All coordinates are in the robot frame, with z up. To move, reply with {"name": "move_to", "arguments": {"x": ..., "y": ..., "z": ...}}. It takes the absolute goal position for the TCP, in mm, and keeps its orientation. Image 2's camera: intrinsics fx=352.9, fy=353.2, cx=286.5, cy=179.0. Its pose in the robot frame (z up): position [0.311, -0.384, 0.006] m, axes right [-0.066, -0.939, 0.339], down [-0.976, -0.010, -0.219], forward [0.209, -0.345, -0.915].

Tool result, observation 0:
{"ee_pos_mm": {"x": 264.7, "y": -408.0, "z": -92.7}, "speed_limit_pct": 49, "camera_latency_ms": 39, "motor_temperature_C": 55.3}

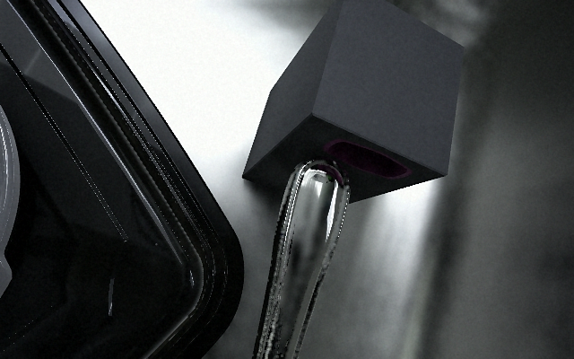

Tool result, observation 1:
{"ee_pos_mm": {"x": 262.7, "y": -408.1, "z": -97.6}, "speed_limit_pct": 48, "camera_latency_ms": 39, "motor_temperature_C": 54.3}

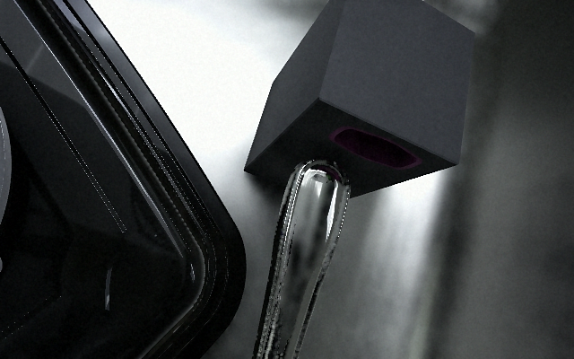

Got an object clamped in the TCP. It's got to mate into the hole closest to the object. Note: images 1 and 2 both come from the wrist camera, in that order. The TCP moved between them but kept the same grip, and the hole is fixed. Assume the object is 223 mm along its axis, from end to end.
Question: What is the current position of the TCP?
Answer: {"x": 262.7, "y": -408.1, "z": -97.6}
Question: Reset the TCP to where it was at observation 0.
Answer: {"name": "move_to", "arguments": {"x": 264.7, "y": -408.0, "z": -92.7}}
